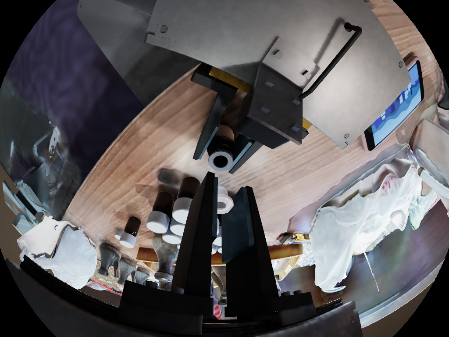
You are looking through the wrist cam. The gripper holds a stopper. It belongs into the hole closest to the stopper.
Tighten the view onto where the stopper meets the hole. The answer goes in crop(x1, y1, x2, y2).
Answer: crop(170, 130, 270, 230)
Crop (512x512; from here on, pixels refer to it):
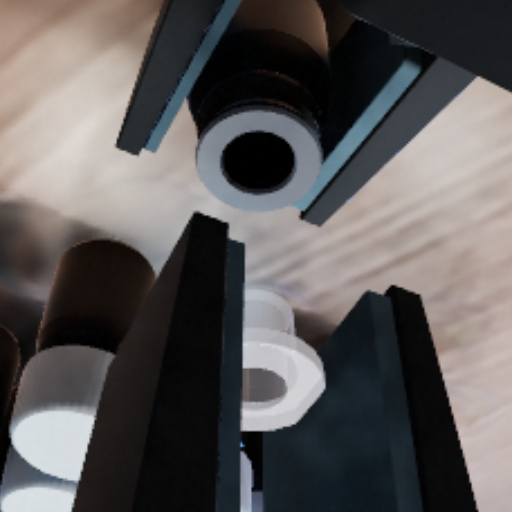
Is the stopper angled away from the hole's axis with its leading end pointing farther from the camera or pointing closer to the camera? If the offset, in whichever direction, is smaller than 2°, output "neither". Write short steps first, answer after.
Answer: Leading end at (254, 316)
10 mm back along its center line: (253, 374)
If it were straight, that would be at (253, 374)
The difference has a component of 0.1 px farther from the camera
At about 5.32 px/mm, that's 0.1 / 5.32 = 0.0 mm
Its rear end leans asin(0.0 / 10) = 0° that way
Final answer: neither
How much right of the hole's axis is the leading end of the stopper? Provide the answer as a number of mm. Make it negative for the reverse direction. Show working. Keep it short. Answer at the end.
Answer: Leading end at (254, 316), hole at (258, 163)
Gap along the axis ≈ 25.8 mm
Pushed straight in, it lands at (256, 195)
Its miss has a component of 1.3 px left
Scale that way ≈ 6.62 px/mm
Offset = 1.3 / 6.62 = 0.2 mm
Final answer: -0.2
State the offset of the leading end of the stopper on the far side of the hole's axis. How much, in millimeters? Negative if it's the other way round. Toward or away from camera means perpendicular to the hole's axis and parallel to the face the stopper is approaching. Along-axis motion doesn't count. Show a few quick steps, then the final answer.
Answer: Leading end at (254, 316), hole at (258, 163)
Gap along the axis ≈ 25.8 mm
Pushed straight in, it lands at (256, 195)
Its miss has a component of 32.0 px farther from the camera
Scale that way ≈ 5.34 px/mm
Offset = 32.0 / 5.34 = 6.0 mm
Final answer: 6.0
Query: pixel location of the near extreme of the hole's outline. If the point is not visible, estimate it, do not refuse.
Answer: (259, 132)
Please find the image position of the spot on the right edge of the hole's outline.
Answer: (295, 164)
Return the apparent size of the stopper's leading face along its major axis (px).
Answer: 78
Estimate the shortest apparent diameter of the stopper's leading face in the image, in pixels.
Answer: 54
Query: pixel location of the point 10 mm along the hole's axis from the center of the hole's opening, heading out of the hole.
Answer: (258, 204)
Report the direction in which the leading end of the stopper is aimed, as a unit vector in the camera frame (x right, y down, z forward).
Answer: [-0.01, -0.61, 0.79]
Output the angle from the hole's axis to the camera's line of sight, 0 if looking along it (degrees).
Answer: 35
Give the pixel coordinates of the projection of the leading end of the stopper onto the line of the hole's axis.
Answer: (256, 282)
